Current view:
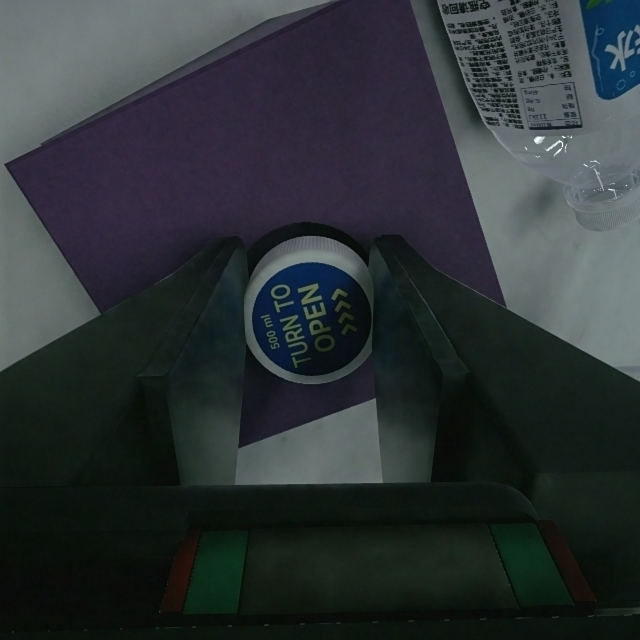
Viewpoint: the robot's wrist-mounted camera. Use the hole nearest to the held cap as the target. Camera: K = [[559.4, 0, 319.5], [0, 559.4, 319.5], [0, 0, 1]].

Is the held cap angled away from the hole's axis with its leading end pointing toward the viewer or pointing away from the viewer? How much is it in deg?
away, 6°
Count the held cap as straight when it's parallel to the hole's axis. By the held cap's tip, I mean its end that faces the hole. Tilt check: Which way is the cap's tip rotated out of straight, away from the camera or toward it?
The tip is rotated 6° away from the camera.
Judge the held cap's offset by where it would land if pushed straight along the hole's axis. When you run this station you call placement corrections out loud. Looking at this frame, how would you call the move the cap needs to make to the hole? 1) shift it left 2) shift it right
1
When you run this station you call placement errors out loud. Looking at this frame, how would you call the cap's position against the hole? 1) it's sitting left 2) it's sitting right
2
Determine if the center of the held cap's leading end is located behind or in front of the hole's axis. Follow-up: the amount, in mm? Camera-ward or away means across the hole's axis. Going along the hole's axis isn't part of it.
behind, 0.2 mm
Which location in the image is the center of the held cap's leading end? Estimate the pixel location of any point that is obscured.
(311, 299)
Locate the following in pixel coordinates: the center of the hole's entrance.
(306, 292)
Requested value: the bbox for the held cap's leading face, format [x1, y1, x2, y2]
[247, 235, 376, 359]
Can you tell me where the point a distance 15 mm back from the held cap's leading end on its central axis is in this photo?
(311, 319)
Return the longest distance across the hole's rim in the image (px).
143 px
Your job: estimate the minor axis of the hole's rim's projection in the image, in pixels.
133 px
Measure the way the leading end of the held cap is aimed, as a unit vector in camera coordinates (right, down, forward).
[-0.02, -0.31, 0.95]
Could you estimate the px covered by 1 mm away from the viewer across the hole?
3.9
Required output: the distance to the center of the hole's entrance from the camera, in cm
13.5 cm
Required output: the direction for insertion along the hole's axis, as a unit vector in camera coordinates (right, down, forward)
[-0.01, -0.41, 0.91]
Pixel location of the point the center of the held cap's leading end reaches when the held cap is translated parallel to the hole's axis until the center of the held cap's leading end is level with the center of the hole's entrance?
(311, 293)
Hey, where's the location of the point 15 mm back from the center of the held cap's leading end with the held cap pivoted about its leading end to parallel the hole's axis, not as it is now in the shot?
(311, 326)
